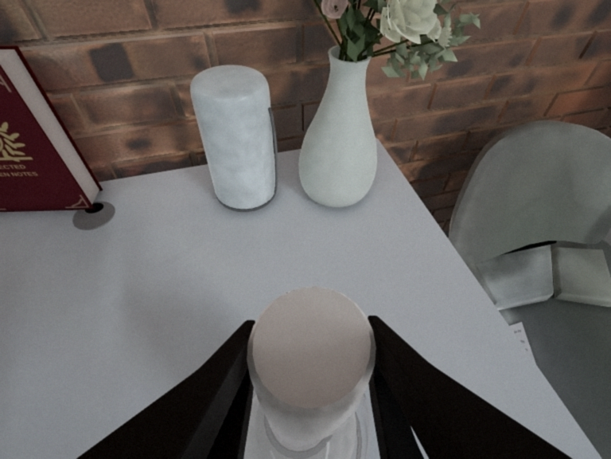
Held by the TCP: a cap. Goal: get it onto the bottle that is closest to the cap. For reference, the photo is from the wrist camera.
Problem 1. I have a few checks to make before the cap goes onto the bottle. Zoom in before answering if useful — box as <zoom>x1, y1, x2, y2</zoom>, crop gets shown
<zoom>190, 219, 430, 459</zoom>
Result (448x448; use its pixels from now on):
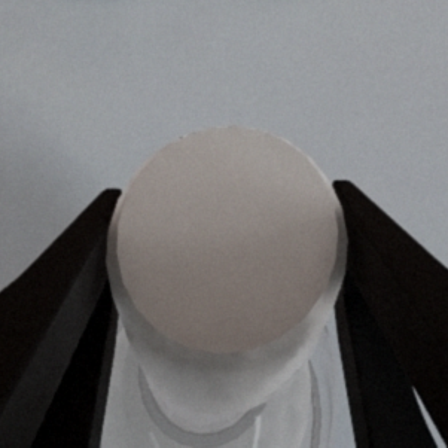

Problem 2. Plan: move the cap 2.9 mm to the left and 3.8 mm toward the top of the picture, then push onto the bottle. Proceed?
Yes. It's already straight, so go ahead.
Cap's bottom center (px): (225, 293)
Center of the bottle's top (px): (207, 335)
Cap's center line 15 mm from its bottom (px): (225, 263)
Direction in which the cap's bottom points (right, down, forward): [0.00, 0.65, 0.76]
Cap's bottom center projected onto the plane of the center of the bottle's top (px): (219, 353)
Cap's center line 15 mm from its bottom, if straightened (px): (227, 263)
